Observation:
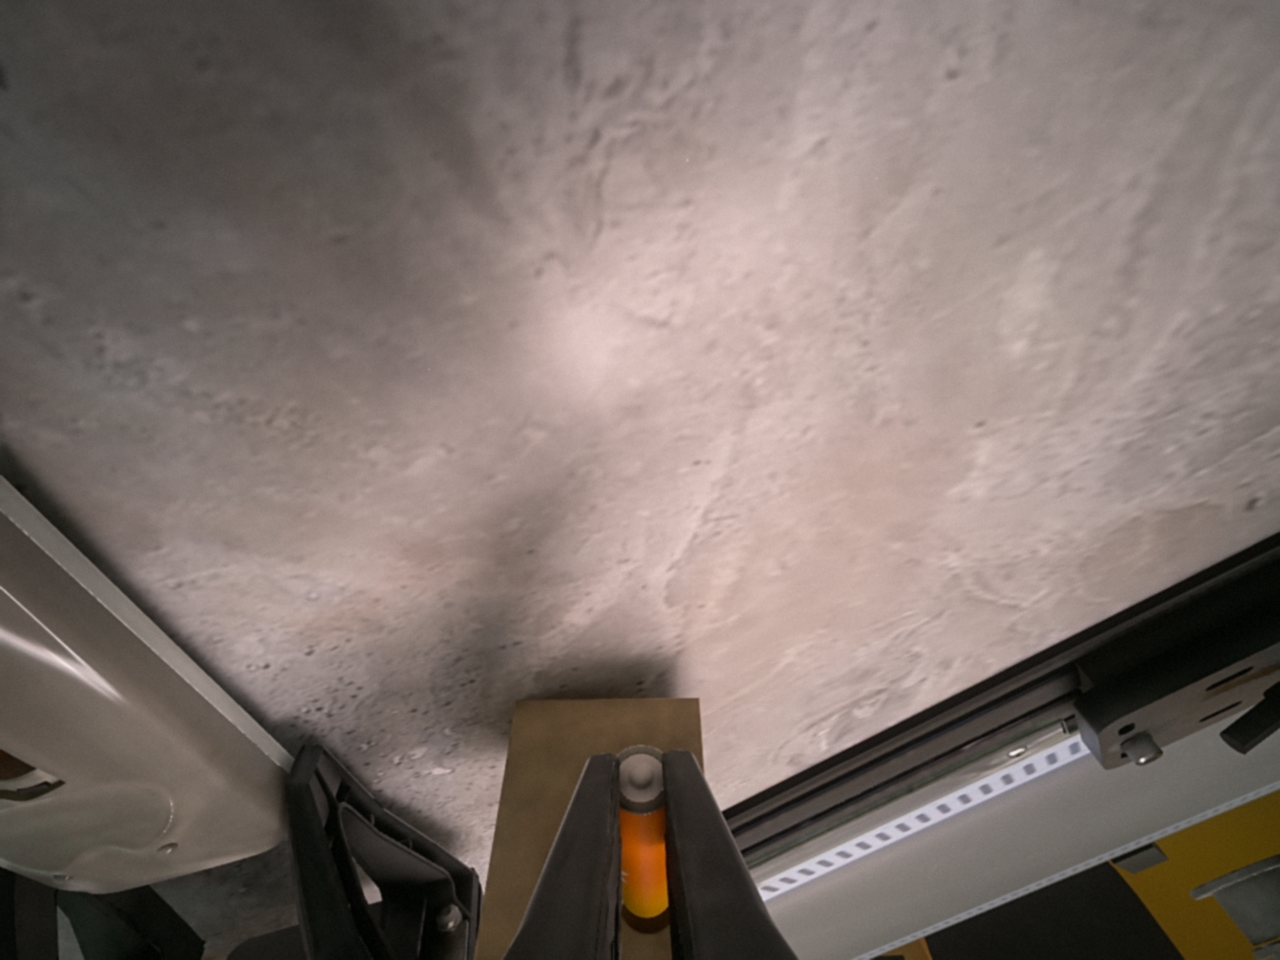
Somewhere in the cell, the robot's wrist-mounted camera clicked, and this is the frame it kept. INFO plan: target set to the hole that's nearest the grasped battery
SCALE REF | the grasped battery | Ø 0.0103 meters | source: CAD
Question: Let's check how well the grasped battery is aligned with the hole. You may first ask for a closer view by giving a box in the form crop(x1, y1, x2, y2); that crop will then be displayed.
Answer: crop(580, 790, 750, 960)
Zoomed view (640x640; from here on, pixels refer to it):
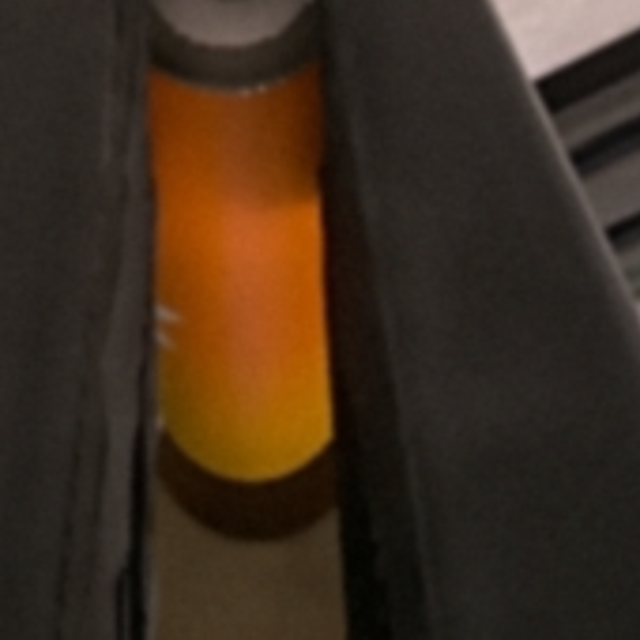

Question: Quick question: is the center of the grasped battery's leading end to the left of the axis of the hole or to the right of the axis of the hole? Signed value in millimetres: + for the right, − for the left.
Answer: 0
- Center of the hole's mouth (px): [256, 402]
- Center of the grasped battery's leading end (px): [251, 367]

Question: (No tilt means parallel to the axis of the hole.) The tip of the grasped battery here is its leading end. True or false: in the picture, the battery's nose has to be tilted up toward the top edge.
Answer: True

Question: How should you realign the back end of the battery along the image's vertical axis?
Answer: Tilt it down
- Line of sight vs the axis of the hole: 13.6°

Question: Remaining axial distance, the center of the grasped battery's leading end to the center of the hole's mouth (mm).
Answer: Hard to tell from nearly end-on: roughly 0 to 16 mm. A look from the side would settle it.

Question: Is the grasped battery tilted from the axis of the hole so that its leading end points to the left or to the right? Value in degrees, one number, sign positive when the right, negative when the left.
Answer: -0.6
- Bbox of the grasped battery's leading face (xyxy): [150, 256, 352, 486]
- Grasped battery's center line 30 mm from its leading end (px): [237, 101]

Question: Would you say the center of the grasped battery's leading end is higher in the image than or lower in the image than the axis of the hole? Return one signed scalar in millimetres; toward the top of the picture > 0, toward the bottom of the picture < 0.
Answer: 0

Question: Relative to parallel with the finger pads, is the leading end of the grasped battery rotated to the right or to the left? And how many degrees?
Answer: Right, 0.1°
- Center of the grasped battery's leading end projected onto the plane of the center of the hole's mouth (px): [254, 391]
